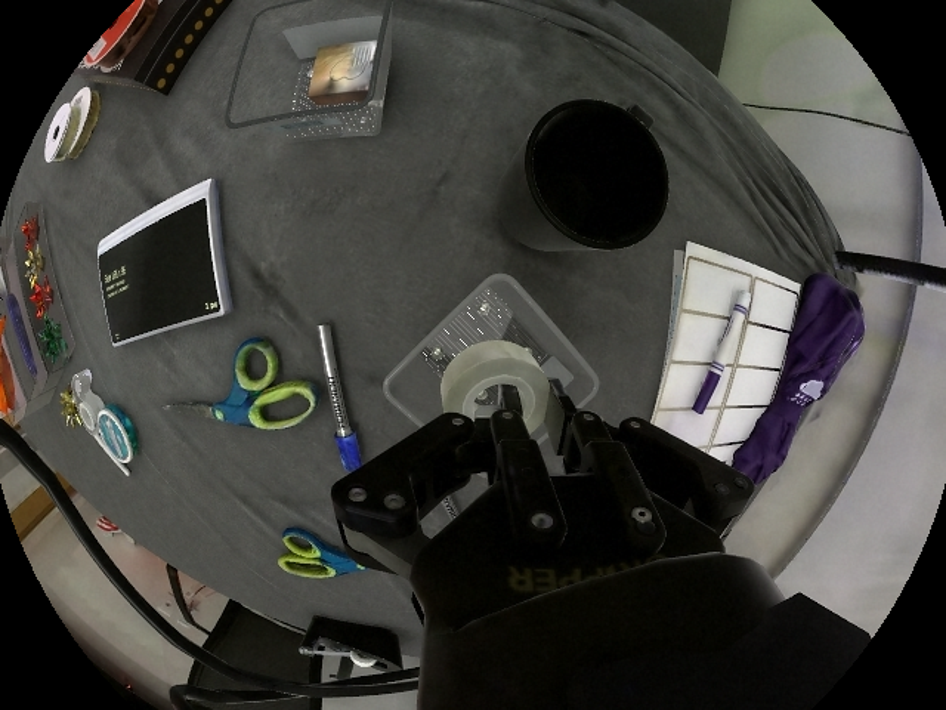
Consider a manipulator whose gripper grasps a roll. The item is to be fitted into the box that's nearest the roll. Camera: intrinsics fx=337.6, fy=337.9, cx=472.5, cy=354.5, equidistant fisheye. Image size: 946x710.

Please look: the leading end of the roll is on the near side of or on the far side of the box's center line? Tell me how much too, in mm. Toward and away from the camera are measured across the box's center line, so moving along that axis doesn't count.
near side, 11.0 mm
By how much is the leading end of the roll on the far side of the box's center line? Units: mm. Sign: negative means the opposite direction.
-11.0
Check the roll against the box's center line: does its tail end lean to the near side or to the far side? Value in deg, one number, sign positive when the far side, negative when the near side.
11
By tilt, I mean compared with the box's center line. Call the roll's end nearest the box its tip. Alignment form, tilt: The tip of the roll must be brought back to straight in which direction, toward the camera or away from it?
The tip must be brought back 11° away from the camera.
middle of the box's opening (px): x=496, y=388
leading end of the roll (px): x=493, y=385
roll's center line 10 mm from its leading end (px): x=497, y=396
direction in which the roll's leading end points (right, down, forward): [-0.14, -0.45, 0.88]
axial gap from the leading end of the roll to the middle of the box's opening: 19.7 mm
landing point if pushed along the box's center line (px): x=489, y=372
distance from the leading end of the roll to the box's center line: 11.0 mm
